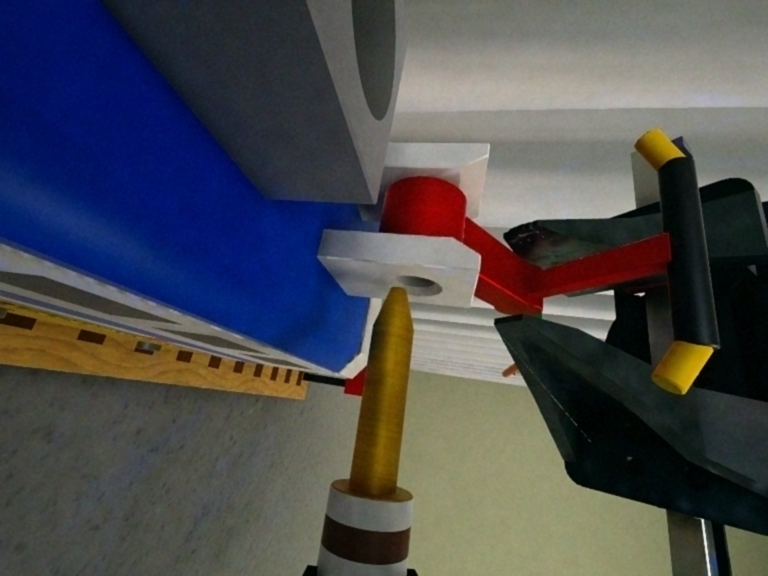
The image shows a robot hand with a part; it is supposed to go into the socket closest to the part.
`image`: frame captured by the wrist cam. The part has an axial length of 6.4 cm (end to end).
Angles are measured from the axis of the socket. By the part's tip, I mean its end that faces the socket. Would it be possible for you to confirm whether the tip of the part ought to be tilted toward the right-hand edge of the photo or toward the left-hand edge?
It ought to be tilted toward the right-hand edge.
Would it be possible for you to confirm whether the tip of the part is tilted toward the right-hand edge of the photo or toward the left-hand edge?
It is tilted toward the left-hand edge.
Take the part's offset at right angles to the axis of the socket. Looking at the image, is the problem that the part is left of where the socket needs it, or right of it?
It's left of it.
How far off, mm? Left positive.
3 mm
